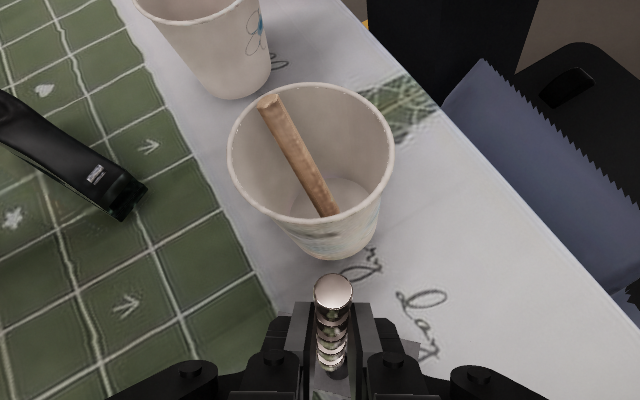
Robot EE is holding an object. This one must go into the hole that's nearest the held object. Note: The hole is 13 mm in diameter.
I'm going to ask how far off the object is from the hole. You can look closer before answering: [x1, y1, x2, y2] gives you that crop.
[270, 300, 370, 400]
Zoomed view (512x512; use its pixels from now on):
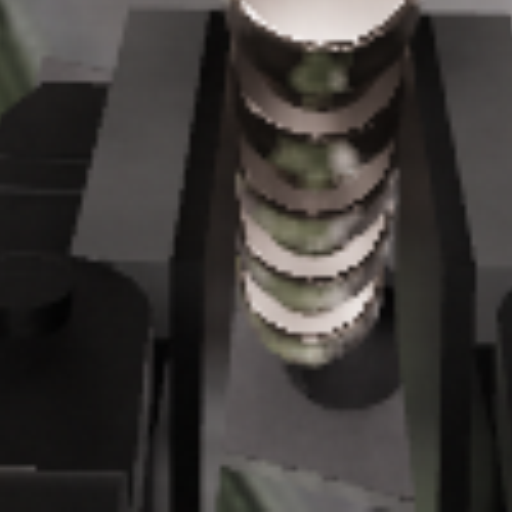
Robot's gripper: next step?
Tilt the object's top 8° to the left and 7° toward the bottom of the picture, pivoting on its leading end. Shift the object 2 mm to the right. Then slide it straight in.
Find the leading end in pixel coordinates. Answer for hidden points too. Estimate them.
(308, 318)
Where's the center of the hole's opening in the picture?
(347, 331)
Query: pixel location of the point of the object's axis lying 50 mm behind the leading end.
(316, 122)
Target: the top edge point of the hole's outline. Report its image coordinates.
(345, 253)
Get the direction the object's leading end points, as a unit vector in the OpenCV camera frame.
[0.01, 0.55, 0.84]
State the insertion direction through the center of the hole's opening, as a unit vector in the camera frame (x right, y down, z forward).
[0.14, 0.43, 0.89]
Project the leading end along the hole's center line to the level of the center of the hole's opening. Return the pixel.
(323, 333)
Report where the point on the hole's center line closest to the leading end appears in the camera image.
(333, 315)
